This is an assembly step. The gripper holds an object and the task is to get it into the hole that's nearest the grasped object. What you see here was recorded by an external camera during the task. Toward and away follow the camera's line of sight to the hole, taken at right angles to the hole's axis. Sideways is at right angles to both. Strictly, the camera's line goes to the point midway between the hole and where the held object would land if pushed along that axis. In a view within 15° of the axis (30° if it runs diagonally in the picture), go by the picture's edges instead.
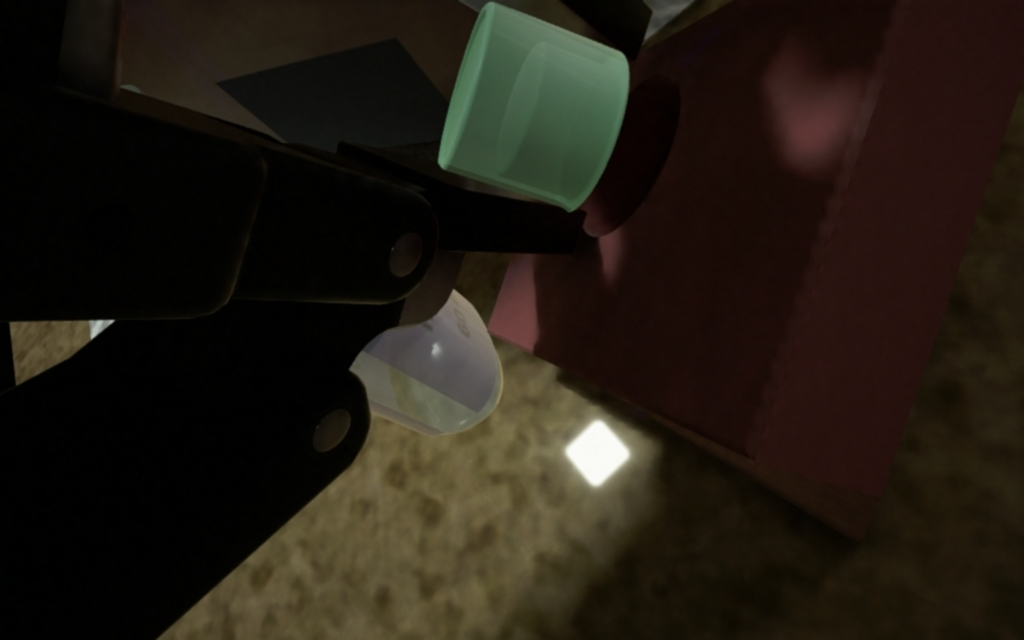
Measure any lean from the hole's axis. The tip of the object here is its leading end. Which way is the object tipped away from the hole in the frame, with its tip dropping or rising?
rising
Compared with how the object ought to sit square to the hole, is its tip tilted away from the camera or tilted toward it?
Toward it
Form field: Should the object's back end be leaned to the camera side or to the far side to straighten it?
The back end should be leaned 3° to the camera side.
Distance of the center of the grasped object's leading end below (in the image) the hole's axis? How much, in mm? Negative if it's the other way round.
-0.6
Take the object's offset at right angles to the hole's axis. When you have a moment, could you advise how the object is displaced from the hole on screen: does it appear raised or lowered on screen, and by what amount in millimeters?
Raised, 0.6 mm
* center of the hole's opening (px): (624,156)
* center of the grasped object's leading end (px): (590,135)
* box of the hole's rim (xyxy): [579, 73, 680, 236]
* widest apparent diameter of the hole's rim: 178 px
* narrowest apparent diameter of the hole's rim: 70 px
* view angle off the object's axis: 72°
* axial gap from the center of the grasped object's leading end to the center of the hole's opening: 6.6 mm
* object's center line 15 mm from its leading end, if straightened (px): (501,93)
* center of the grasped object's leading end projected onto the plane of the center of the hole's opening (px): (626,152)
